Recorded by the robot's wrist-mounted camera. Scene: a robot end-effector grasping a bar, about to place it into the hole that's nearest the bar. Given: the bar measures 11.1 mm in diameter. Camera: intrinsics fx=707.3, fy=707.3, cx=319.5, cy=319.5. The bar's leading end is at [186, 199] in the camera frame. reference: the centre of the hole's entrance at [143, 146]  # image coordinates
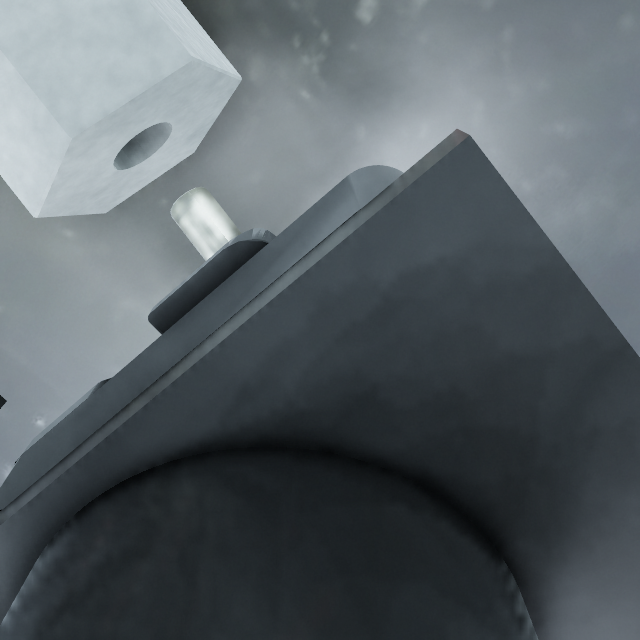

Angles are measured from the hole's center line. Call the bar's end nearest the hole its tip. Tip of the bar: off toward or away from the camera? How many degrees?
Away, 4°
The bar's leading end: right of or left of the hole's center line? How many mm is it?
0 mm
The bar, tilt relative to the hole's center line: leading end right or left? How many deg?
0°
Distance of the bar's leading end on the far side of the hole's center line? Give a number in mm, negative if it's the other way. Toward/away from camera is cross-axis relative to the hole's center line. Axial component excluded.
+5
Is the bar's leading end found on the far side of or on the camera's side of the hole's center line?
Far side
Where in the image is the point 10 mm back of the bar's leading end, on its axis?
[210, 230]
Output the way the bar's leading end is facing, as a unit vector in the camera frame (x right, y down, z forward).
[-0.61, -0.78, 0.08]
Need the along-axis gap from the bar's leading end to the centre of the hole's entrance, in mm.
15 mm
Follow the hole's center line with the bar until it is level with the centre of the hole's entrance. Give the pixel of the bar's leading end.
[148, 151]
